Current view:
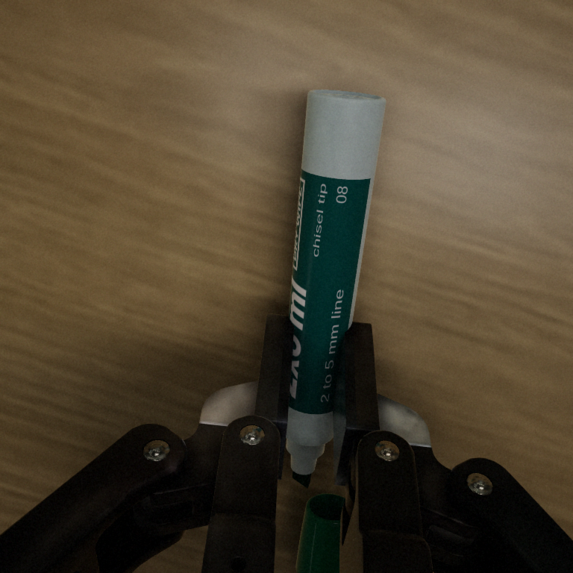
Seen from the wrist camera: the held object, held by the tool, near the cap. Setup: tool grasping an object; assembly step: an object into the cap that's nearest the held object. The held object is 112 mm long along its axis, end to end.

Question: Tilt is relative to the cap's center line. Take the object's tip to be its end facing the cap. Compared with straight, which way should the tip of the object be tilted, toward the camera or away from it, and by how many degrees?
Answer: Toward the camera, 8.2°
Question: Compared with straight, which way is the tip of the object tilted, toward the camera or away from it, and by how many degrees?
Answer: Away from the camera, 8.2°
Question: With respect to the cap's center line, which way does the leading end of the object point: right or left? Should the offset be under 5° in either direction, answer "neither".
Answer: neither
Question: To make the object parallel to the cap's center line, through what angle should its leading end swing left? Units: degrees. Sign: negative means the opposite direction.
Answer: -1.8
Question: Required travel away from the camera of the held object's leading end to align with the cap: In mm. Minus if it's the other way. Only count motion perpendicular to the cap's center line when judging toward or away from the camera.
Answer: 4.9
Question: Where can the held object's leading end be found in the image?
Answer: [304, 483]
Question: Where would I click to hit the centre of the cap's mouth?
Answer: [331, 507]
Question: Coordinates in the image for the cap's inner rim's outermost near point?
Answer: [330, 520]
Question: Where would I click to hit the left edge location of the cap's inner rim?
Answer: [309, 504]
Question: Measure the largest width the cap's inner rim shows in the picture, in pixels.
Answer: 44 px
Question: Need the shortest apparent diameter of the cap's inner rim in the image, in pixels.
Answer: 25 px
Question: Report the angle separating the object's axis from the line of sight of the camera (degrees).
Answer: 50.4°
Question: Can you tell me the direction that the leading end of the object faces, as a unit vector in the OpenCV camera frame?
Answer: [-0.09, 0.92, 0.38]
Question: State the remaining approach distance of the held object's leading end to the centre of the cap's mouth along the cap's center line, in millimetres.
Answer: 9.9 mm
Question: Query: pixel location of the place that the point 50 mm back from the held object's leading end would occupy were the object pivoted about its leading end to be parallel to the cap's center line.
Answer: [317, 324]
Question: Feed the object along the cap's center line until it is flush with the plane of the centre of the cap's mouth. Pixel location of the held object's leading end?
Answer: [301, 512]
